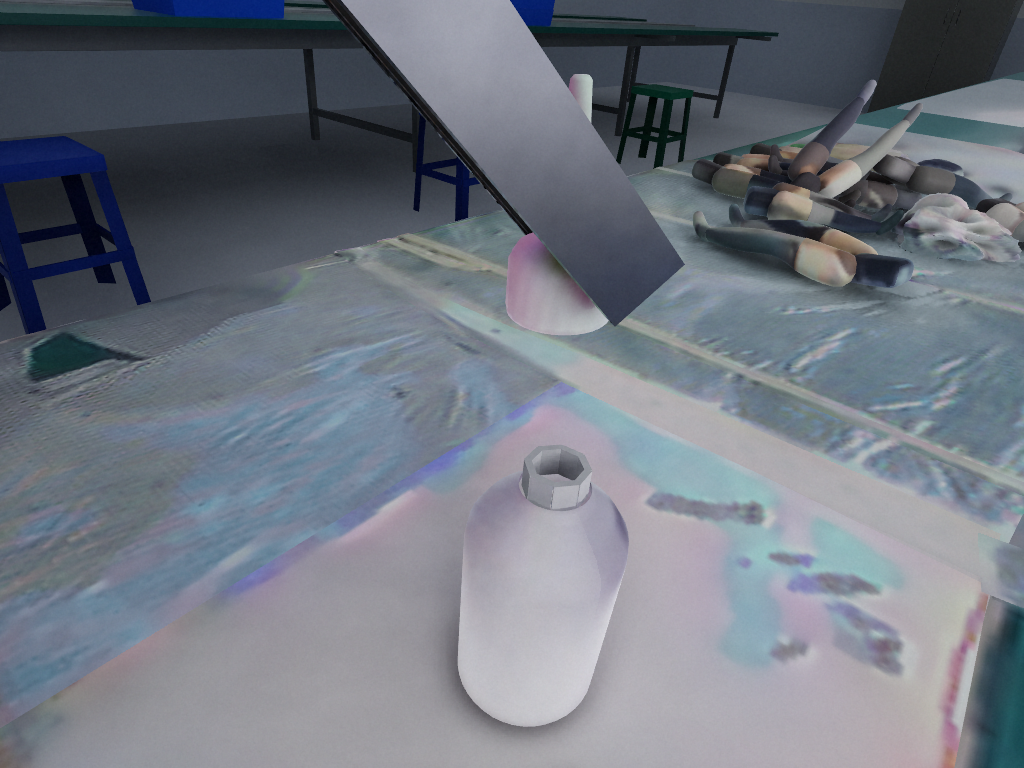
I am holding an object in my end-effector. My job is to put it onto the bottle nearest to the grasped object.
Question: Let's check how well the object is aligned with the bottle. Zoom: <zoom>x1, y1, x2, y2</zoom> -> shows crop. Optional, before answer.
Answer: <zoom>320, 60, 900, 640</zoom>
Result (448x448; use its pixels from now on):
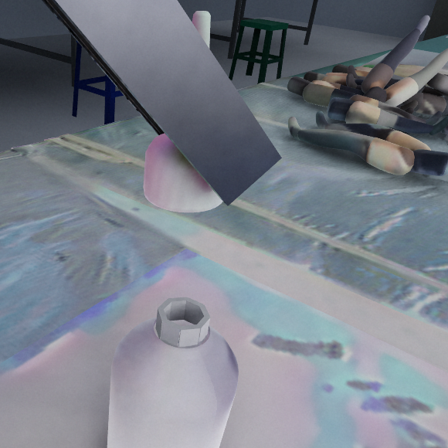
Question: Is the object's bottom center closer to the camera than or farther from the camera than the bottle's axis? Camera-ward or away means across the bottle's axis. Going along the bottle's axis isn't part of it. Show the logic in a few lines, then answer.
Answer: Bottom at (183, 195), bottle at (183, 312)
Gap along the axis ≈ 31.1 mm
Pushed straight on, it lands at (169, 313)
Its miss has a component of 2.6 px closer to the camera
Scale that way ≈ 2.63 px/mm
Offset = 2.6 / 2.63 = 1.0 mm
Answer: closer
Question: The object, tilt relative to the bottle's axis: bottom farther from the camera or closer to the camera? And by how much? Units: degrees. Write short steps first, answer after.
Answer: If it were straight, the object would be seen about 65° from end-on
It's seen about 59° from end-on
Its rear end leans 65 - 59 = 6° closer to the camera, so its bottom points farther from the camera
Answer: farther, 6°
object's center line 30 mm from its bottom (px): (198, 42)
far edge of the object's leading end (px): (186, 175)
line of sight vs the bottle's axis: 51°
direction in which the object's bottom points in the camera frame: [-0.04, 0.79, 0.62]
